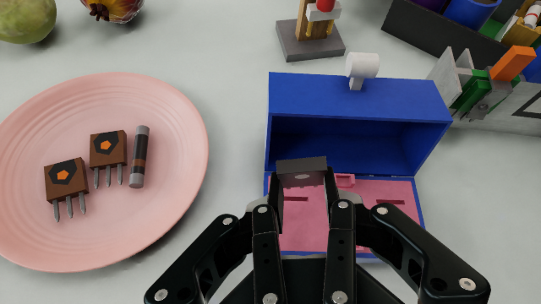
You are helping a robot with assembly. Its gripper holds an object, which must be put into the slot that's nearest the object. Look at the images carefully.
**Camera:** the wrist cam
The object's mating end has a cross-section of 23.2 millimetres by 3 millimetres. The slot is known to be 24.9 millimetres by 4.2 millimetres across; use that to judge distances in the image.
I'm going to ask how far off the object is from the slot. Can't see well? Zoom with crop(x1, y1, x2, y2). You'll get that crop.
crop(250, 110, 350, 210)
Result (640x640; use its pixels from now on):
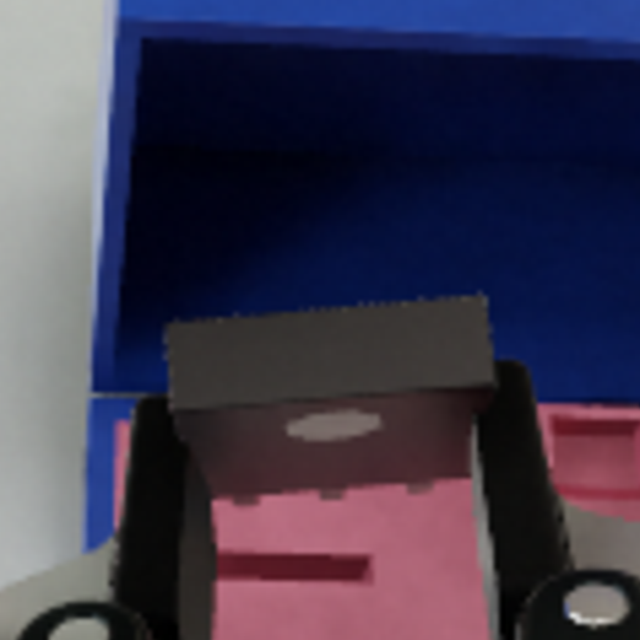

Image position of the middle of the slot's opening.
(279, 566)

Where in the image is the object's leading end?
(331, 495)

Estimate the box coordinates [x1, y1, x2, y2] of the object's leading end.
[238, 480, 425, 511]

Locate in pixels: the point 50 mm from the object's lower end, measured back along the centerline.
(328, 366)

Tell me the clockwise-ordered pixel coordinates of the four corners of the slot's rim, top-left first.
(186, 548), (371, 555), (372, 584), (185, 578)

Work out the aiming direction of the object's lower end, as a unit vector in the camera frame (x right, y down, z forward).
[0.10, 0.35, 0.93]

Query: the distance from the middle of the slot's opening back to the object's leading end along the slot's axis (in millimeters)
34.5 mm

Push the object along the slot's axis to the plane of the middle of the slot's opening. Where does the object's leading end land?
(294, 597)

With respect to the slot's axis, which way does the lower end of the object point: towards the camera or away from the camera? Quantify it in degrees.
away, 11°

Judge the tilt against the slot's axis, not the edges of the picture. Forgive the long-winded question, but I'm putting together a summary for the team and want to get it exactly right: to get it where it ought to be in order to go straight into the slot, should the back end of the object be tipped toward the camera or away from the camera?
Away

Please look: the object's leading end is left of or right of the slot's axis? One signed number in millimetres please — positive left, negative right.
-3.2

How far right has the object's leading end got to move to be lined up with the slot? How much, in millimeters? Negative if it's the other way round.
-3.2

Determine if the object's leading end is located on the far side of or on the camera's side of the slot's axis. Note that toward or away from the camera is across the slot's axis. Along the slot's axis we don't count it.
camera's side

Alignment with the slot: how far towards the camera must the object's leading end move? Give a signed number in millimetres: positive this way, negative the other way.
-3.4

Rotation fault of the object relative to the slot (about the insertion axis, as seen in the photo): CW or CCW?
CCW
